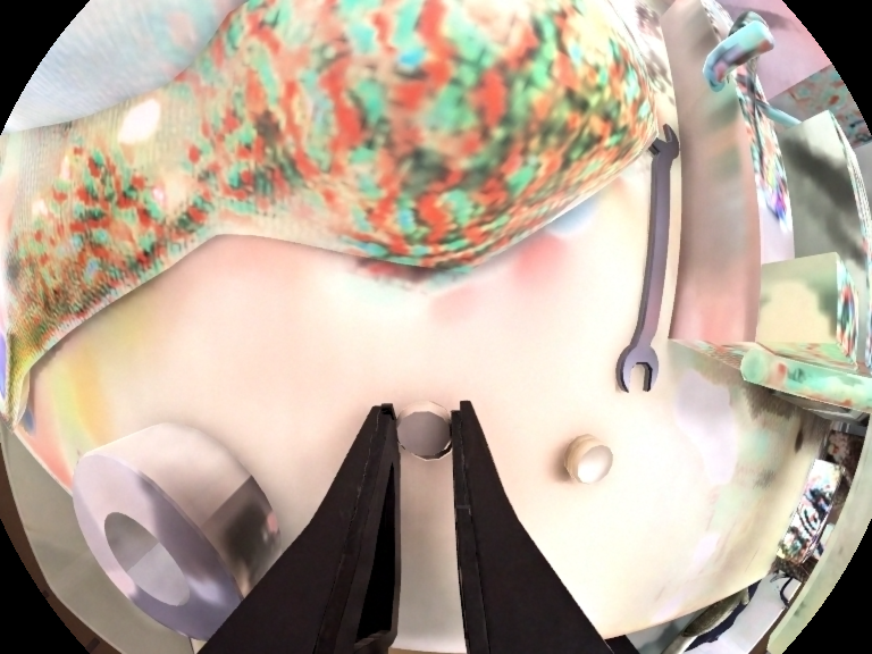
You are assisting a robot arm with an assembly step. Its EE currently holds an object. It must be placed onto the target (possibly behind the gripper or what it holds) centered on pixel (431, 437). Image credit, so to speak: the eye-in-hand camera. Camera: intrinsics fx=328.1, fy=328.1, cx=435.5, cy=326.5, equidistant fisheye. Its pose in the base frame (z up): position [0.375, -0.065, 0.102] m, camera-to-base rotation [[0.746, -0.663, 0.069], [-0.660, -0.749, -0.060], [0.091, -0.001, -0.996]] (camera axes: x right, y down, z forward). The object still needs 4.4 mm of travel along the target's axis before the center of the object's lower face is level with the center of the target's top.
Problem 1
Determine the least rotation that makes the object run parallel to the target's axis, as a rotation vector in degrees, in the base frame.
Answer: [-5, 13, 0]
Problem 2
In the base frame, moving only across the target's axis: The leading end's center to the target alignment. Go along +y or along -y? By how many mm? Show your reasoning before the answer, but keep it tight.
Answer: Move right ≈ 1.1 mm, along [0.86, -0.50, 0.00]
Move farther from the camera ≈ 5.3 mm, along [-0.50, -0.86, 0.00]
y: 1.1 × -0.5 + 5.3 × -0.86 = -5.1 mm
Answer: -y, 5.1 mm
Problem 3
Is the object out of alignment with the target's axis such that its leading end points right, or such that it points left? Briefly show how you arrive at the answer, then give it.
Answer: Leading end at (424, 426)
10 mm back along its center line: (422, 445)
If it were straight, that would be at (427, 437)
The difference has a component of 6.1 px left
At about 4.02 px/mm, that's 6.1 / 4.02 = 1.5 mm
Its back end leans asin(1.5 / 10) = 9° that way, so its leading end points right
Answer: Right
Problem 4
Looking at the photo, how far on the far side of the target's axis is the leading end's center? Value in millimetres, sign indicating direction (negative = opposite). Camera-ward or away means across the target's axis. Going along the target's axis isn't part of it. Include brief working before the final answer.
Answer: Leading end at (424, 426), target at (431, 437)
Gap along the axis ≈ 4.4 mm
Pushed straight on, it lands at (423, 421)
Its miss has a component of 17.1 px closer to the camera
Scale that way ≈ 3.21 px/mm
Offset = 17.1 / 3.21 = 5.3 mm
Answer: -5.3
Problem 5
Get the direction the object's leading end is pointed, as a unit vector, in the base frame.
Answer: [0.23, 0.09, -0.97]
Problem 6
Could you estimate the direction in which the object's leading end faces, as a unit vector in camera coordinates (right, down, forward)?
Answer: [0.02, -0.22, 0.98]
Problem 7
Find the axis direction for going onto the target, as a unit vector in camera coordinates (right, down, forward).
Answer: [-0.09, 0.00, 1.00]
